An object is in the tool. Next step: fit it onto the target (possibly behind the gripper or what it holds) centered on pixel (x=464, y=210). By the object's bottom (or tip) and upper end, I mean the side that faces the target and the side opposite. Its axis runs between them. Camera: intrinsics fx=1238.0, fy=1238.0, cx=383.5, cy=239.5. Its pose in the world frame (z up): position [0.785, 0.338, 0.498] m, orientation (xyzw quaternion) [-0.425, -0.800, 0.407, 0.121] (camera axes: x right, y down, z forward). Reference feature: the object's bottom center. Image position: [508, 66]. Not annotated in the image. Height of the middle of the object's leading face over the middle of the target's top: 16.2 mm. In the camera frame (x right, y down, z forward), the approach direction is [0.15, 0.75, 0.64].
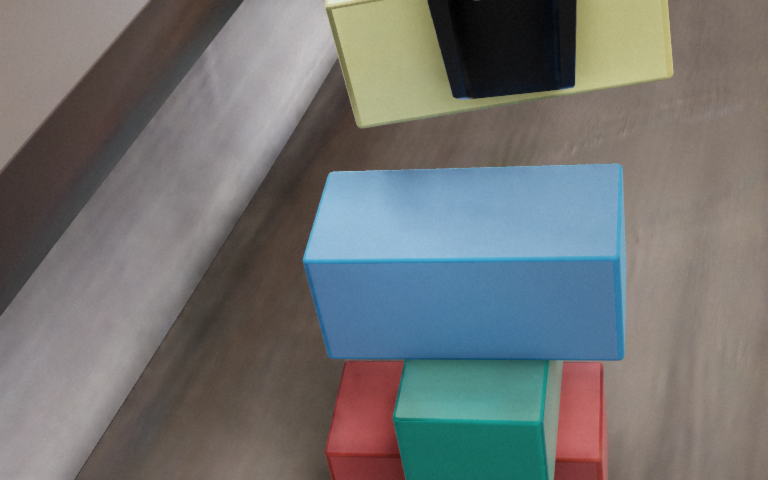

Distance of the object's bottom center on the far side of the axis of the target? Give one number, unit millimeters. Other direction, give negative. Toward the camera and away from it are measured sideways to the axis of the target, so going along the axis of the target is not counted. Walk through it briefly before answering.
Bottom at [508, 66], target at [464, 210]
Gap along the axis ≈ 16.2 mm
Pushed straight on, it lands at [515, 131]
Its miss has a component of 71.8 px to the far side
Scale that way ≈ 3.02 px/mm
Offset = 71.8 / 3.02 = 23.8 mm
So: 23.8
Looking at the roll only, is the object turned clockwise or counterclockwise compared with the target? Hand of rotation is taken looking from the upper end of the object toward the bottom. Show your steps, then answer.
Across its bottom, its midline runs from [359, 91] to [663, 40]
Matched to the target, that would run from [361, 79] to [664, 52]
So it's rolled about 8° counterclockwise
So: Counterclockwise
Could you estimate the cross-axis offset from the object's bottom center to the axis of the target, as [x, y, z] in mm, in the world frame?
[26.1, 5.4, 0.0]
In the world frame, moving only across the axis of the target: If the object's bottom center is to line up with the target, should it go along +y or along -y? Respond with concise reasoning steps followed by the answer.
Move right ≈ -12.1 mm, along [-0.62, 0.78, 0.00]
Move to the far side ≈ -23.8 mm, along [-0.78, -0.62, 0.00]
y: -12.1 × 0.78 + -23.8 × -0.62 = 5.3 mm
So: +y
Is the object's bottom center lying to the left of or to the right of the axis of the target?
Right
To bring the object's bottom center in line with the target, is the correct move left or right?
Left
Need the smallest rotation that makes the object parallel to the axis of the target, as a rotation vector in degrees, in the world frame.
[-2, -2, 0]
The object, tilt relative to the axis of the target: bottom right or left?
Right
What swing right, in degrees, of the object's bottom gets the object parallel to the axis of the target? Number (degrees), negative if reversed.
-3
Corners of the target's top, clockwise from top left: [327, 169], [624, 161], [622, 259], [298, 262]
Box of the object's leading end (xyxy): [356, 4, 674, 131]
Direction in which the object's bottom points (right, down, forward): [0.20, 0.74, 0.64]
